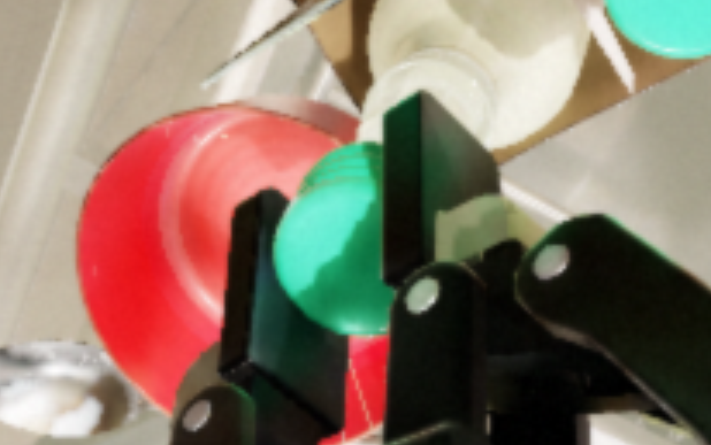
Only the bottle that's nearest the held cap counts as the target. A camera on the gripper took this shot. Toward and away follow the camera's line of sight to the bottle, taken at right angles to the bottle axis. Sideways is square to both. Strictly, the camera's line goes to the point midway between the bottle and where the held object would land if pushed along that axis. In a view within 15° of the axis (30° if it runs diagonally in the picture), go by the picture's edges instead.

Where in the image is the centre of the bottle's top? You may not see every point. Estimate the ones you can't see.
(408, 156)
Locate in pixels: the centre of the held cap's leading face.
(377, 213)
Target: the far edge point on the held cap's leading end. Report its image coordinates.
(342, 272)
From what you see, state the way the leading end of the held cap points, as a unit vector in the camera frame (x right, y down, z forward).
[0.23, -0.42, 0.88]
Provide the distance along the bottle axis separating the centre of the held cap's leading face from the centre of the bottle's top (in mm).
24.5 mm
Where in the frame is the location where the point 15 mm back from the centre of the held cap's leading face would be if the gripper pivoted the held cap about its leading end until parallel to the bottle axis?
(353, 254)
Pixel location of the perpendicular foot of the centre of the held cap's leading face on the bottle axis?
(375, 213)
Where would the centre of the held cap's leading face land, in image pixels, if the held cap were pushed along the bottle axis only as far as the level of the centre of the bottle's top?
(410, 156)
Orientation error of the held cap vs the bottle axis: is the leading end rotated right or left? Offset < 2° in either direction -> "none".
left
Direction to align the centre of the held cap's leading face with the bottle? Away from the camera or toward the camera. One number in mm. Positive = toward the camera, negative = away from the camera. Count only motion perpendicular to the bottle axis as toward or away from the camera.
-0.3
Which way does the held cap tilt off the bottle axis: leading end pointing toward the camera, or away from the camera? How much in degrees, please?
toward, 1°
